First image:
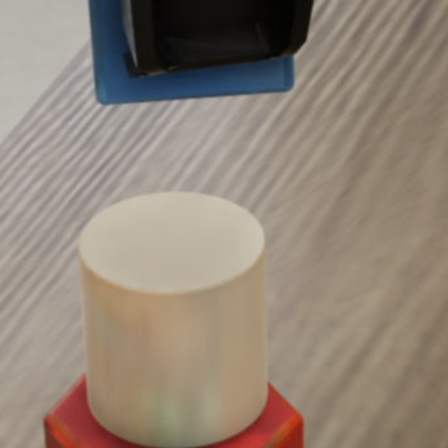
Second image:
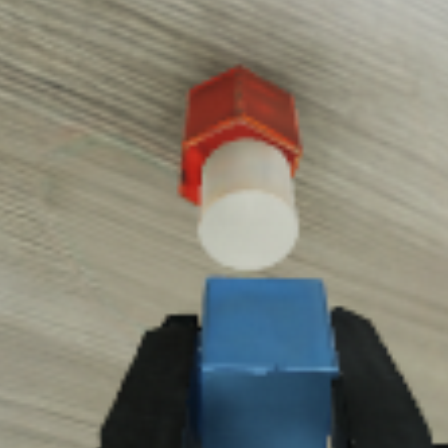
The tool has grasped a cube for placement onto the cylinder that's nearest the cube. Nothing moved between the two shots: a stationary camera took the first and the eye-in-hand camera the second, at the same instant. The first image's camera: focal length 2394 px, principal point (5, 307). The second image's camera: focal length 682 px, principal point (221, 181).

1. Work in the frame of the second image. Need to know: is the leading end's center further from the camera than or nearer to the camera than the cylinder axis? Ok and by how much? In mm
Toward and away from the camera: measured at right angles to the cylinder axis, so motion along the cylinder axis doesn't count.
Further, 4.3 mm
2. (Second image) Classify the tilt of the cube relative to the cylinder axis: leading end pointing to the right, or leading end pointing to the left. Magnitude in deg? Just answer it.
Right, 1°
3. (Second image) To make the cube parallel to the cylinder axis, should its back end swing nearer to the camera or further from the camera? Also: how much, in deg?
Further, 1°
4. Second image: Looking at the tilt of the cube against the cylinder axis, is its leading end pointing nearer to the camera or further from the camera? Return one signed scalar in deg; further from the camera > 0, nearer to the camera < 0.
1
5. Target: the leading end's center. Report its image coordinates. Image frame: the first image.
(190, 52)
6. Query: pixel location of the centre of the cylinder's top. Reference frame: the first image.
(171, 238)
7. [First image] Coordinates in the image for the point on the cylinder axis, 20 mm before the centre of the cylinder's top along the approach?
(166, 125)
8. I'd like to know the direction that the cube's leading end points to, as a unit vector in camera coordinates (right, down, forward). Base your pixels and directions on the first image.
[0.09, 0.82, 0.56]
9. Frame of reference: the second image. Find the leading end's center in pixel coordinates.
(261, 318)
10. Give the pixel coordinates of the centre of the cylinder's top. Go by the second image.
(248, 232)
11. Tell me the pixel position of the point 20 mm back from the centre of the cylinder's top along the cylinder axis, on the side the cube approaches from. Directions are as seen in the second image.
(250, 278)
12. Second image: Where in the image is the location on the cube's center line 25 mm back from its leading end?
(265, 397)
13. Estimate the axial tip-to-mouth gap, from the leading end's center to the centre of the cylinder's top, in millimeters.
30.5 mm
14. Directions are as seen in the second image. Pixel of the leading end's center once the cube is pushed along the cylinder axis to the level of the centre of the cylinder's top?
(257, 243)
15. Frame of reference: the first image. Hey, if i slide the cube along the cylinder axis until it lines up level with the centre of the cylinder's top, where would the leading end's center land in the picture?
(196, 227)
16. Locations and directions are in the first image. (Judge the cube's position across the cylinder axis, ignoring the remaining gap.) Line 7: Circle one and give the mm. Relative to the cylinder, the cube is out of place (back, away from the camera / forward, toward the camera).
Back, away from the camera, 2.9 mm
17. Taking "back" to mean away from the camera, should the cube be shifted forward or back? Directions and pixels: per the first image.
forward
